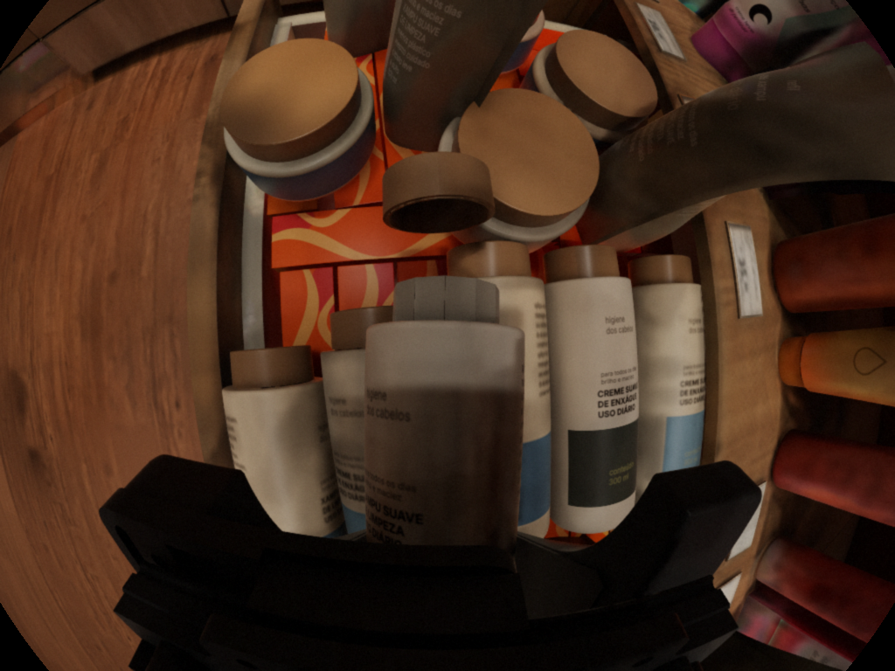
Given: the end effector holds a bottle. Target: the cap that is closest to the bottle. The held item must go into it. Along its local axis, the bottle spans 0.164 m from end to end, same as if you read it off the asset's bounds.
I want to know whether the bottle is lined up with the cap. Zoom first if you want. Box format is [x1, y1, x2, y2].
[180, 181, 670, 671]
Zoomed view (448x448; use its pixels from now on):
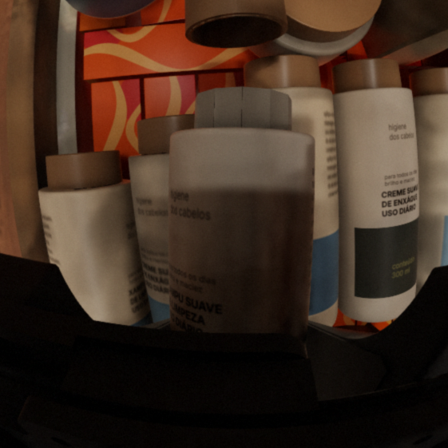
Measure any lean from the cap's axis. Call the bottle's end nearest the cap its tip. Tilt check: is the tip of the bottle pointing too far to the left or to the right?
right
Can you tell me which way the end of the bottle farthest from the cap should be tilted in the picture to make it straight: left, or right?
Right
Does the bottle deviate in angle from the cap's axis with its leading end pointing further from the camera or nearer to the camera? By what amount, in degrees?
Further, 5°
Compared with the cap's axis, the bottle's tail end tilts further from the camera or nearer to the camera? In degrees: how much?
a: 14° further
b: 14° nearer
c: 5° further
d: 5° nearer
d
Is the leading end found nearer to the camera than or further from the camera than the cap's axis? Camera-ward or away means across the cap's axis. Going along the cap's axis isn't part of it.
Nearer
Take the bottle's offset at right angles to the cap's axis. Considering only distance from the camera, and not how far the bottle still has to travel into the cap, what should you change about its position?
Move it farther from the camera
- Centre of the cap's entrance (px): [236, 34]
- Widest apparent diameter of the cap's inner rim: 92 px
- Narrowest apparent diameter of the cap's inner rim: 30 px
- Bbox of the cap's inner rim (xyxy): [191, 16, 282, 47]
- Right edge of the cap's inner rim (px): [283, 31]
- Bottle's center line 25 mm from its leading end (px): [242, 160]
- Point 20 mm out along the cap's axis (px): [240, 77]
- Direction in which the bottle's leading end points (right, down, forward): [0.02, -1.00, 0.10]
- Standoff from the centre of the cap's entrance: 3.0 cm
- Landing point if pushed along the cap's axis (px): [237, 29]
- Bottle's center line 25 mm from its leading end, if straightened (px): [248, 159]
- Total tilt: 7°
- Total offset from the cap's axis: 0.6 cm
